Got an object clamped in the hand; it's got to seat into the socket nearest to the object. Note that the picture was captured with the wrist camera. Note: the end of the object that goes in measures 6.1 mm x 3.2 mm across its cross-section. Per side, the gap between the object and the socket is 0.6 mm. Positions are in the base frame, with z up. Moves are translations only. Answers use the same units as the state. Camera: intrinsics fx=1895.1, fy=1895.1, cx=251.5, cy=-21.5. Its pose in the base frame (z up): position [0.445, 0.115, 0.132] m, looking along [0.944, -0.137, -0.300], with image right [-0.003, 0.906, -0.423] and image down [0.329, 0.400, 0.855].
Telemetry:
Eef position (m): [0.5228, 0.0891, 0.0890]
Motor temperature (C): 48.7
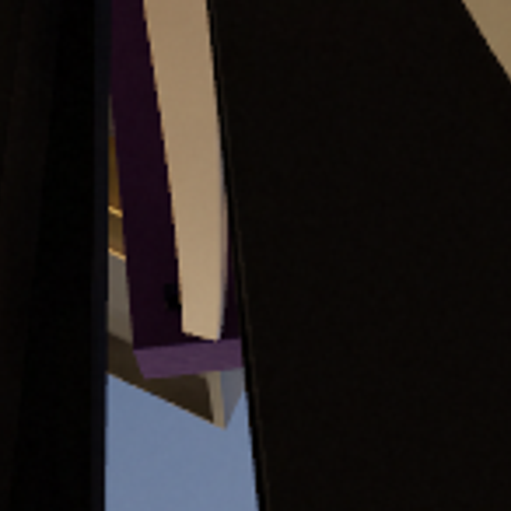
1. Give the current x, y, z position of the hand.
[0.5228, 0.0891, 0.0890]

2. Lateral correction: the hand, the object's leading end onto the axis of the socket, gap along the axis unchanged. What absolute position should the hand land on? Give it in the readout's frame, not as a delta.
[0.5228, 0.0843, 0.0852]
